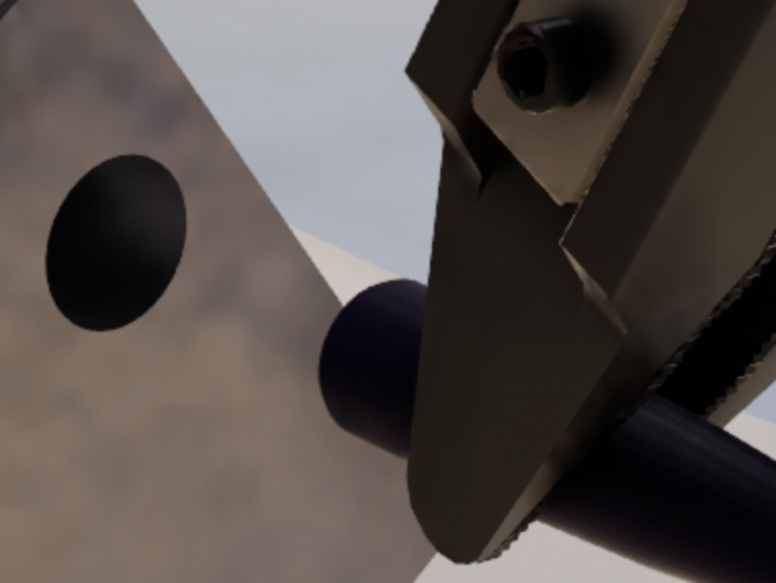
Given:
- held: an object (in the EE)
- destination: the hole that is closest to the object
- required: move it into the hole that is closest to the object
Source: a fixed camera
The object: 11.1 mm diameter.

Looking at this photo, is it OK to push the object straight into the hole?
Yes. It's lined up and straight, so slide it straight in.
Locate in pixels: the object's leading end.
(375, 353)
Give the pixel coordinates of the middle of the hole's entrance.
(117, 243)
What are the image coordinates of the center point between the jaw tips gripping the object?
(490, 543)
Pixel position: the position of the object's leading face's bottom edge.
(341, 429)
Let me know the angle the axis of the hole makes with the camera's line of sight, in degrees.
44
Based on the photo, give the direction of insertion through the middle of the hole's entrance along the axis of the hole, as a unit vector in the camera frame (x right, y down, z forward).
[-0.65, -0.26, 0.72]
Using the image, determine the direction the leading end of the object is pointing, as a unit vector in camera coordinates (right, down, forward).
[-0.63, -0.28, 0.73]
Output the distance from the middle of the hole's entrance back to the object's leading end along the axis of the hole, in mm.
27
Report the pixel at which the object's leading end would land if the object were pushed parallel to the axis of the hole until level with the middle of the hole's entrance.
(115, 245)
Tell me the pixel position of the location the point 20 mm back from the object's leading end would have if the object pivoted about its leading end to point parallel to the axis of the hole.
(592, 443)
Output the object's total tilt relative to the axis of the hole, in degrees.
2
